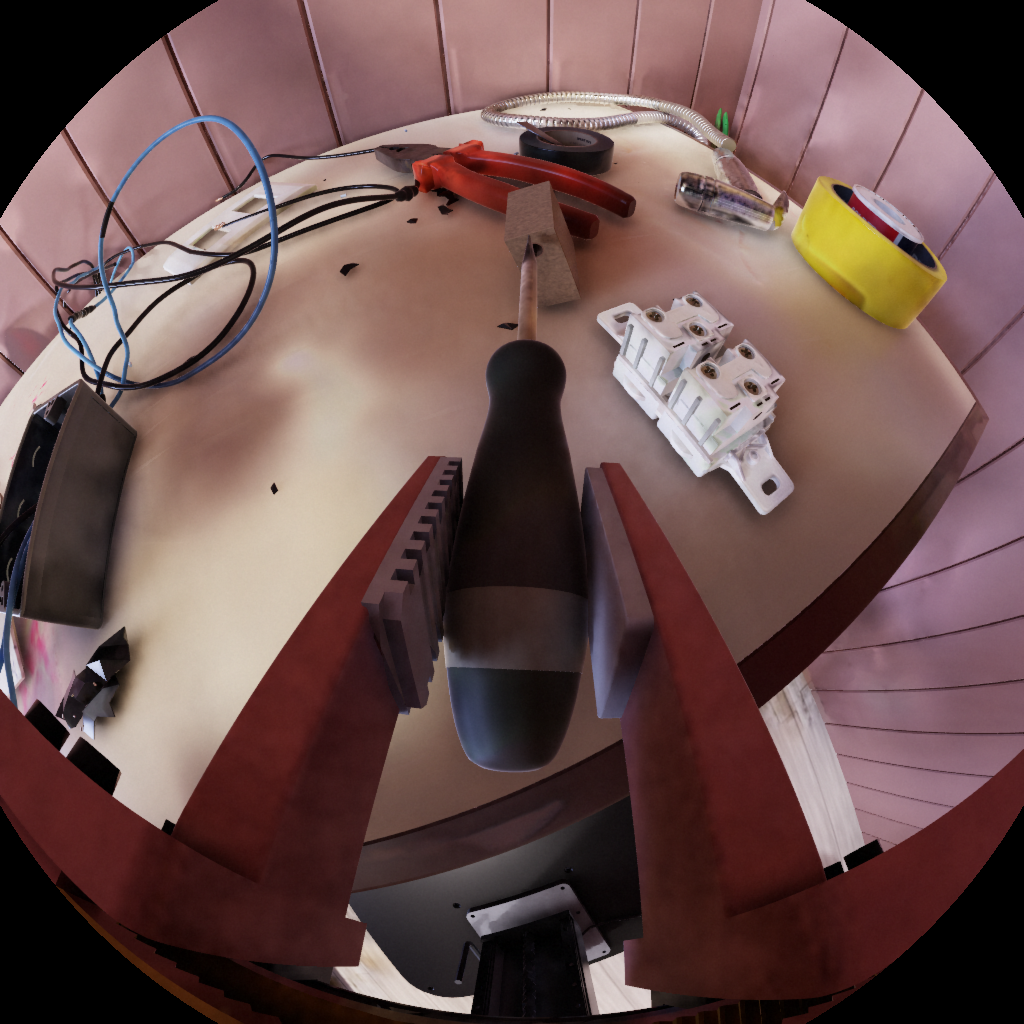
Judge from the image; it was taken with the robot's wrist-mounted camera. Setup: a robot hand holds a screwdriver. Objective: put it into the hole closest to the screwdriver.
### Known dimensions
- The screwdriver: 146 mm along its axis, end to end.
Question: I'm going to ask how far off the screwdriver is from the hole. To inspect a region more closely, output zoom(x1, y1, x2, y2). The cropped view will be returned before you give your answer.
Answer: zoom(460, 170, 590, 300)
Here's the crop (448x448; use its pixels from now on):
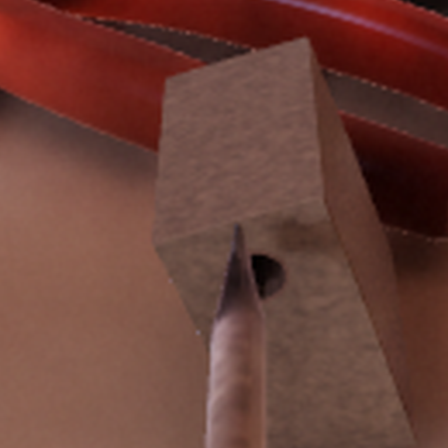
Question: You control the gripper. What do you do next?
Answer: Tilt the screwdriver's tail end 5° farther from the camera, pivoting on its leading end. Shift the screwdriver 1.4 mm right and 6.8 mm farther from the camera. Then push it straight in.
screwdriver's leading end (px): (242, 238)
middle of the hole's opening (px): (256, 276)
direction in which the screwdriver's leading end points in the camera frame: [0.05, -0.91, 0.42]
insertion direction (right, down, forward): [0.03, -0.94, 0.34]
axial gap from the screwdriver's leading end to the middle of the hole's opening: 2.9 mm
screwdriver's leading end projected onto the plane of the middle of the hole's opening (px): (242, 224)
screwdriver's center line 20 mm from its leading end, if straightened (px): (243, 350)
